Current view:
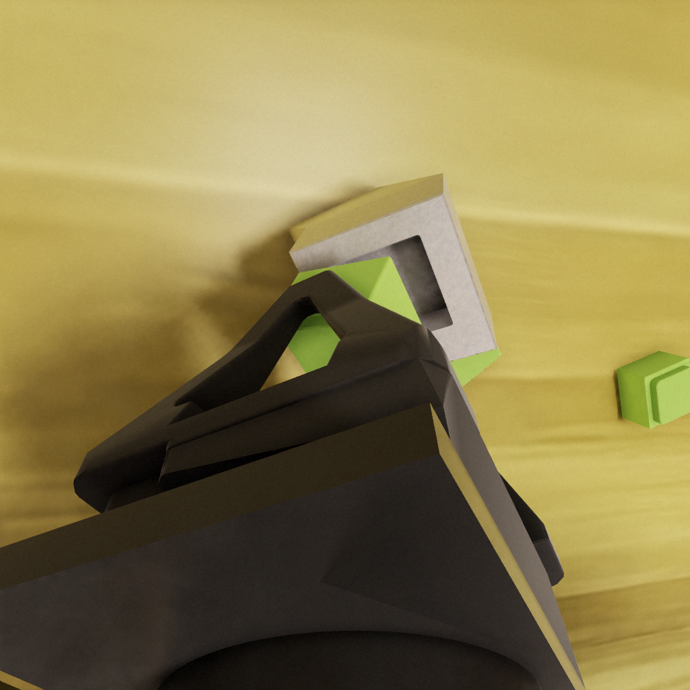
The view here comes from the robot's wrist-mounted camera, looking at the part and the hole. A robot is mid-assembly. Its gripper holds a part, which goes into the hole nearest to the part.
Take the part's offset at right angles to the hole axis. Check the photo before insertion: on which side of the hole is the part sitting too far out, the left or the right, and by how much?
The left, 7.1 mm

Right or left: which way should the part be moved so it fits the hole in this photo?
right

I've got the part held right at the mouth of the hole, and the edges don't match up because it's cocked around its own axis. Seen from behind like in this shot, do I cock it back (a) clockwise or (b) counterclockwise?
b

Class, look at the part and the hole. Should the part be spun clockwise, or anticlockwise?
anticlockwise

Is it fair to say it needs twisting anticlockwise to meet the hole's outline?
Yes

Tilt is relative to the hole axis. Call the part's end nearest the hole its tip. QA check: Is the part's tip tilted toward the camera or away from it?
The tip is tilted 18° toward the camera.

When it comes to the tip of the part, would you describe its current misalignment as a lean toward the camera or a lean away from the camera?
Toward

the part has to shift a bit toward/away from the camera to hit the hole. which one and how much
away, 2.8 mm

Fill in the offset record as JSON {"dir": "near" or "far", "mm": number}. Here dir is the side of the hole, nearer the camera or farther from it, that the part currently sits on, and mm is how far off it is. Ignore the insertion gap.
{"dir": "near", "mm": 2.8}

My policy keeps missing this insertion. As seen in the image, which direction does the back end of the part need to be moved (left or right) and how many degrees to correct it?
Right, 8 degrees

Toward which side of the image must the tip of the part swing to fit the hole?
Left
